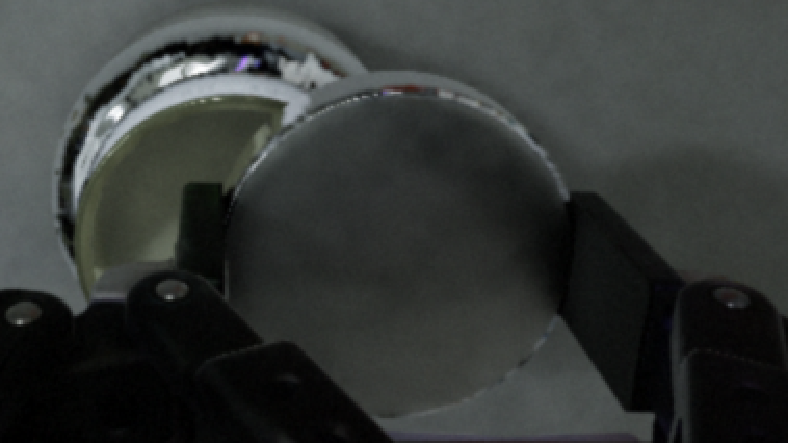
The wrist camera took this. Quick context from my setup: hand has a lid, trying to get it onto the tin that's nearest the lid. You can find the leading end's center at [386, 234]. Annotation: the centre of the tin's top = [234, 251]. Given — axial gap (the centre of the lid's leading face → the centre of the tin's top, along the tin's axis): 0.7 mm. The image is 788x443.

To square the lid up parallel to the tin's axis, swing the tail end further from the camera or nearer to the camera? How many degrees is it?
nearer, 1°
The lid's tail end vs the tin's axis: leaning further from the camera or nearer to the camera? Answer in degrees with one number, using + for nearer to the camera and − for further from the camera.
-1
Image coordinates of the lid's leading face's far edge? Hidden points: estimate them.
[411, 380]
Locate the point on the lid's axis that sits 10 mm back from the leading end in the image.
[395, 258]
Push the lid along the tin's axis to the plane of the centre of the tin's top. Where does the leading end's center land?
[385, 233]
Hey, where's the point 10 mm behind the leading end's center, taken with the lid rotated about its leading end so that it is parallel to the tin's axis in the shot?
[395, 257]
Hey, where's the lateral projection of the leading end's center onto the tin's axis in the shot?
[234, 252]
